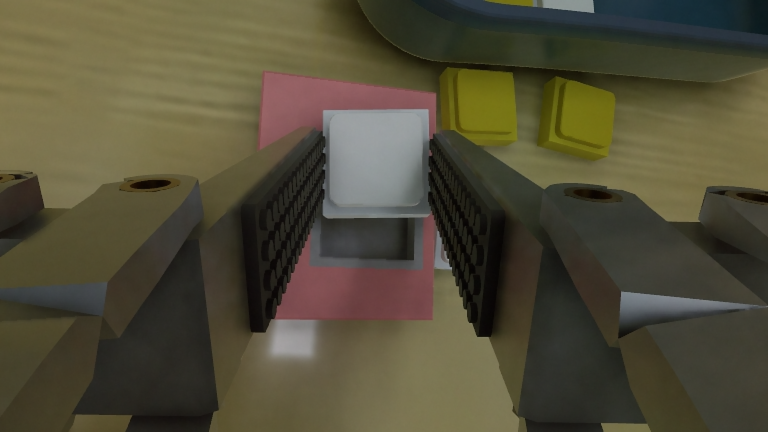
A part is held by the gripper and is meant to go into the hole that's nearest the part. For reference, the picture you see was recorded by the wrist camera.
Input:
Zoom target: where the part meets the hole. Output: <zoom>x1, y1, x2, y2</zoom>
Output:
<zoom>220, 60, 510, 350</zoom>
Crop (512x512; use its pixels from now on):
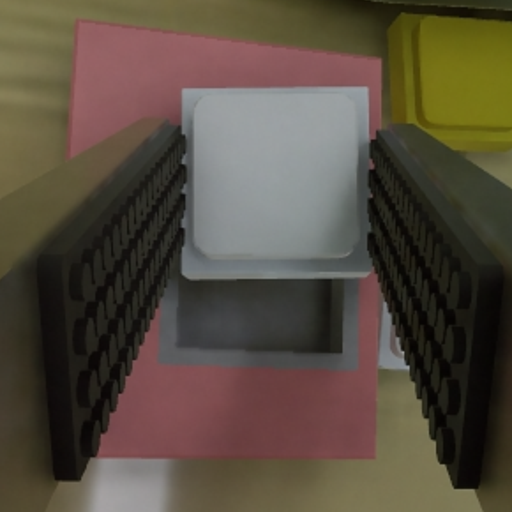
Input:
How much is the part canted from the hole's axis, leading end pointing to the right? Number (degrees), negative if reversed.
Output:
13
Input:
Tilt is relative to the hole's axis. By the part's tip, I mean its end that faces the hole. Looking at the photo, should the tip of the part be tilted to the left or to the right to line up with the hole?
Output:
To the left.
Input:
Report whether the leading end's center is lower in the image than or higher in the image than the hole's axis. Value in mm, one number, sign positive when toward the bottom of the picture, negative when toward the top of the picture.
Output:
-12
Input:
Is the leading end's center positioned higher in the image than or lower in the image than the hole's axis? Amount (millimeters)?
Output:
Higher, 12 mm
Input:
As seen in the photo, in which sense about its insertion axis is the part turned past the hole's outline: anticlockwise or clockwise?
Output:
anticlockwise
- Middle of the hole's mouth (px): (263, 266)
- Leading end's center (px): (276, 191)
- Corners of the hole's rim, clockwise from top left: (183, 177), (345, 191), (342, 354), (175, 347)
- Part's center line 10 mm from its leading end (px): (275, 178)
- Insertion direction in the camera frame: [-0.24, 0.12, 0.96]
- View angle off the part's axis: 12 degrees
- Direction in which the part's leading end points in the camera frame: [-0.01, 0.10, 0.99]
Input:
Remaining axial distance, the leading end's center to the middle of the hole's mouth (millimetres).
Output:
Can't tell exactly when looking along the axis: about 7 to 23 mm. A side view would help.
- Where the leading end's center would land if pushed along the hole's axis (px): (260, 206)
